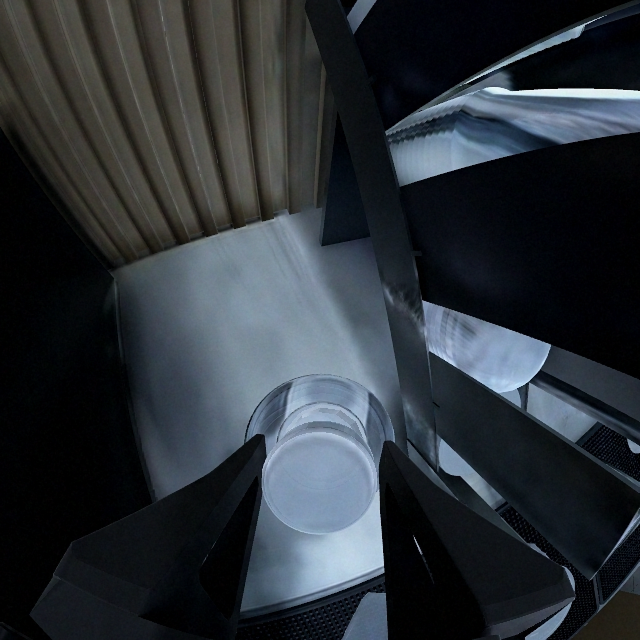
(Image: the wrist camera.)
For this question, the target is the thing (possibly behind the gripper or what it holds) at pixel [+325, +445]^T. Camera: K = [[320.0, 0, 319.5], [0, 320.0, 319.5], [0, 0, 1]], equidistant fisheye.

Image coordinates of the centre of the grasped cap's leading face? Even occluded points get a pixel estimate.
[321, 472]
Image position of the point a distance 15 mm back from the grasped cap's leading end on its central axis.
[321, 481]
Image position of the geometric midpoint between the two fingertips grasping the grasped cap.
[323, 451]
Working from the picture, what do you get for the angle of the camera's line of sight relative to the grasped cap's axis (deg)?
11.8°
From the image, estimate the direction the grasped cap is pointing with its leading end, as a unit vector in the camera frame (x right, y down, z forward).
[0.00, 0.27, 0.96]
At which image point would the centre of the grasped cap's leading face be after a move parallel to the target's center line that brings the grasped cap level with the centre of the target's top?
[319, 470]
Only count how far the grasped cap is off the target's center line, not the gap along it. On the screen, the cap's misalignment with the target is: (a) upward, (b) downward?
(b) downward
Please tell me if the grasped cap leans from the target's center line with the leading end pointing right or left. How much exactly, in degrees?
right, 3.3°
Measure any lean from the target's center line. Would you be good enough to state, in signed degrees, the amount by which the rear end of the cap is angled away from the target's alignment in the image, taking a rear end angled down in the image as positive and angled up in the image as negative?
+7.4°
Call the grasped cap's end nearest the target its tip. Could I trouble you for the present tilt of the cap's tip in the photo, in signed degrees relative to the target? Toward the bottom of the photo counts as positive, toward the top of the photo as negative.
-7.4°
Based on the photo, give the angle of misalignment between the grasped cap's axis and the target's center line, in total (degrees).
8.1°
